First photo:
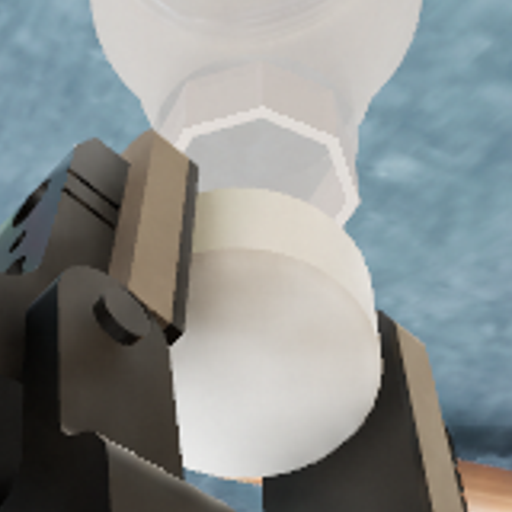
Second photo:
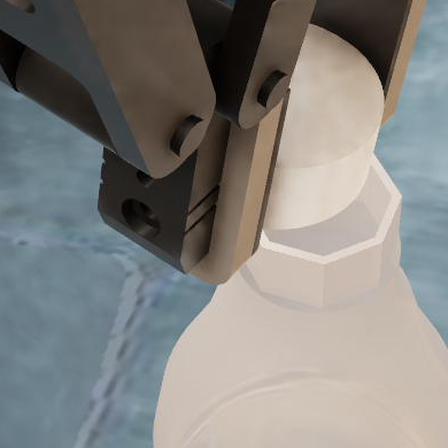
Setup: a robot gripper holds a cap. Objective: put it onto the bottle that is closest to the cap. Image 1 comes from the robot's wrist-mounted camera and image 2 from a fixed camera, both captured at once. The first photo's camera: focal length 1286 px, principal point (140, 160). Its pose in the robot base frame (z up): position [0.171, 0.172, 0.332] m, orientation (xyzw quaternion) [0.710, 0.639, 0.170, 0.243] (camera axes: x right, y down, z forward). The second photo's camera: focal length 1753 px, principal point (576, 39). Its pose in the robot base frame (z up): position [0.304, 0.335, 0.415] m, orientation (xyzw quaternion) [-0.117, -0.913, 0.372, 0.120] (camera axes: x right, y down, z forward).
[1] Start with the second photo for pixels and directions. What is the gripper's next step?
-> Swing the cap's back end 6.9° to the left, pivoting on its leading end. Move the cap 8.0 mm to the right. Then push it straight on.
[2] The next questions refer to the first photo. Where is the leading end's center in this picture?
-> (240, 301)
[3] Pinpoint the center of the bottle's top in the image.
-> (254, 195)
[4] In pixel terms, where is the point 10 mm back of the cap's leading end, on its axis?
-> (239, 352)
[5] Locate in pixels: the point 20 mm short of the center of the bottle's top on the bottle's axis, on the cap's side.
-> (254, 304)
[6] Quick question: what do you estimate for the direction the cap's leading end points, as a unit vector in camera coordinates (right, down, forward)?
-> [0.08, -0.46, 0.89]
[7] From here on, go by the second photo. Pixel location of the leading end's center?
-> (267, 150)
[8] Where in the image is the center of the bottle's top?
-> (319, 199)
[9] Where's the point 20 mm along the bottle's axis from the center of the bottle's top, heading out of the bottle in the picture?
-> (323, 110)
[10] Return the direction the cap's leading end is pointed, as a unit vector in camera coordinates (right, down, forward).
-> [-0.25, 0.72, 0.65]
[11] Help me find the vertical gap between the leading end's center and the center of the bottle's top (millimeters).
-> 10.4
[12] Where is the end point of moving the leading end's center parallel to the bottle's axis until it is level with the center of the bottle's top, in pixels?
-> (266, 195)
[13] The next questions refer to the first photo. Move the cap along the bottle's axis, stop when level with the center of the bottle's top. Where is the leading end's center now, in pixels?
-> (241, 246)
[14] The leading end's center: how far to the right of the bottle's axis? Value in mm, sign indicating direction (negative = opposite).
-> -1.6
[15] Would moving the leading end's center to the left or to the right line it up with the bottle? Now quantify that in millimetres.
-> 1.6 mm right
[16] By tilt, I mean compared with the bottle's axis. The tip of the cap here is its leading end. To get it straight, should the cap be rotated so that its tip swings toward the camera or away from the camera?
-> Toward the camera
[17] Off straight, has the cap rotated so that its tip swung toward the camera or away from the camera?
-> Away from the camera
